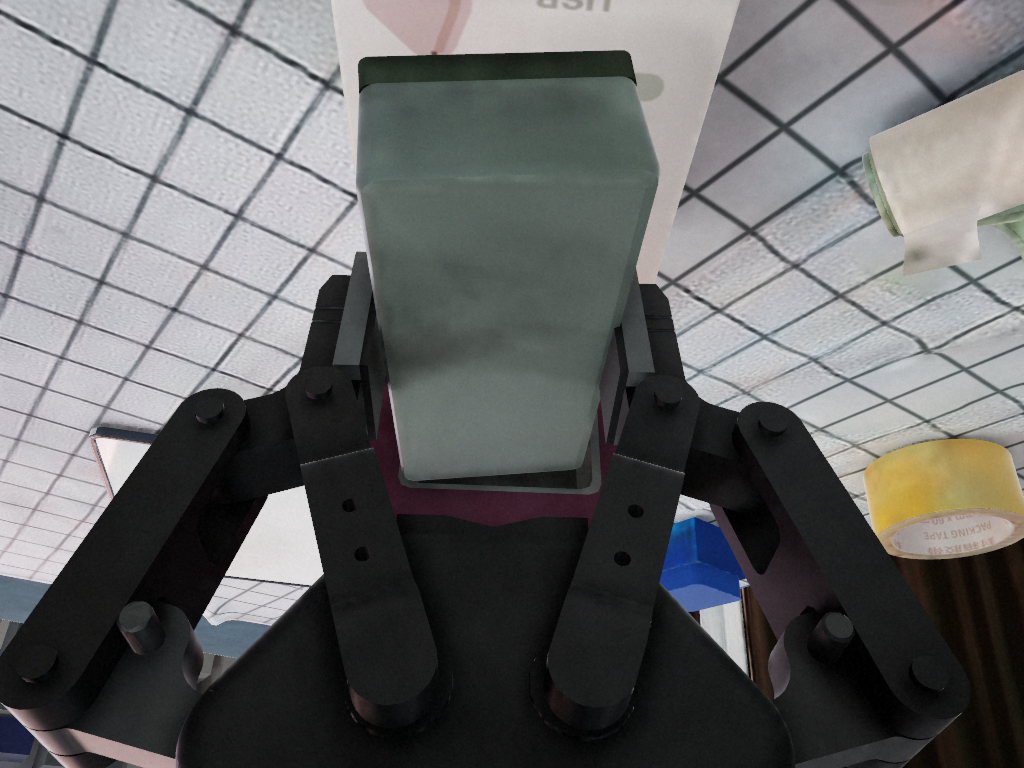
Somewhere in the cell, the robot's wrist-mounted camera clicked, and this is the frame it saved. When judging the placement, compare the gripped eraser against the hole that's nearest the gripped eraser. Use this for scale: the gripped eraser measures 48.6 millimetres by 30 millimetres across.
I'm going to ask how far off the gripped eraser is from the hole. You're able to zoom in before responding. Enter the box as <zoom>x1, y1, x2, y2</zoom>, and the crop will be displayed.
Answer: <zoom>150, 0, 720, 570</zoom>
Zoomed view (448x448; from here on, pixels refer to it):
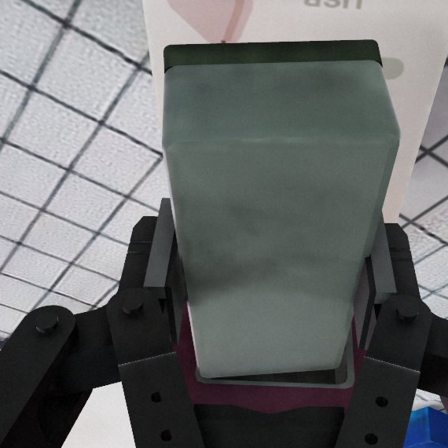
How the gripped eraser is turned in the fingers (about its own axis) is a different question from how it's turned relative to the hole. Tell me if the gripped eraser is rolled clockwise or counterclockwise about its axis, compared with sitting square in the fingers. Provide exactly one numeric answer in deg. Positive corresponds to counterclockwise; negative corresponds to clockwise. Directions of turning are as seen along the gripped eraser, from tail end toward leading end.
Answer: 6
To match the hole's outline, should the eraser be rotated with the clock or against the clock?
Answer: with
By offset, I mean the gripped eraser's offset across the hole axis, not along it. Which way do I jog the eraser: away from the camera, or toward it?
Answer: toward
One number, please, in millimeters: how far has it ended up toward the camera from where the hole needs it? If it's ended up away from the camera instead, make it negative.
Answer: -1.2 mm
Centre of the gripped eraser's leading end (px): (266, 337)
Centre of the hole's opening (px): (276, 341)
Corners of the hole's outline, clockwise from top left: (209, 300), (345, 306), (347, 384), (201, 379)
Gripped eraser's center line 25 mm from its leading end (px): (268, 300)
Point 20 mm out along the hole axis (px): (278, 312)
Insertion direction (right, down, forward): [-0.04, 0.51, 0.86]
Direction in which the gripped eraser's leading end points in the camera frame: [-0.04, 0.52, 0.86]
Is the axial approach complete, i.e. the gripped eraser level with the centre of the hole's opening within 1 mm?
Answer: Yes
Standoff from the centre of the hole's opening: 0.5 mm
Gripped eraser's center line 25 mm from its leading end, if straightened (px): (268, 300)
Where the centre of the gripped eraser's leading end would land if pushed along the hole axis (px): (266, 337)
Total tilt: 0°
